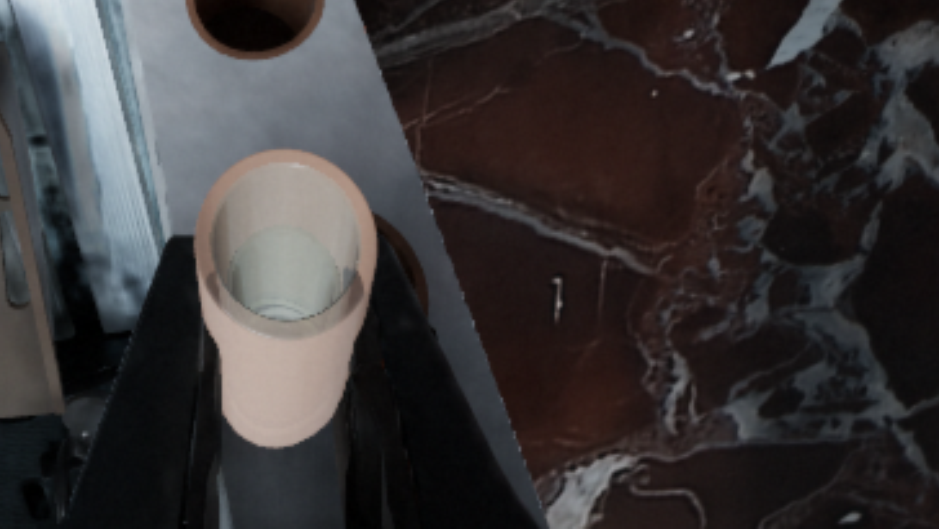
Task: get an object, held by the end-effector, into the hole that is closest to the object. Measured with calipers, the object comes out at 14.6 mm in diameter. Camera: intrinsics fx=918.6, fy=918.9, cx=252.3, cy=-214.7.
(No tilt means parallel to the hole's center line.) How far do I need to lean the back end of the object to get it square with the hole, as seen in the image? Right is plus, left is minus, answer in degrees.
3°
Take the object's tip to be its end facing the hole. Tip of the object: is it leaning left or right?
Right.
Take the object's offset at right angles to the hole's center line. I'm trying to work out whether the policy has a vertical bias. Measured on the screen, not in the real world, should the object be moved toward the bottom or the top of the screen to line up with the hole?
Top
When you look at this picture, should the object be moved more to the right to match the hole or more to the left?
right
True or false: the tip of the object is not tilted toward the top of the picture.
True
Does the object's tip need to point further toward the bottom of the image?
No
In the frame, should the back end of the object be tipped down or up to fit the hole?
down
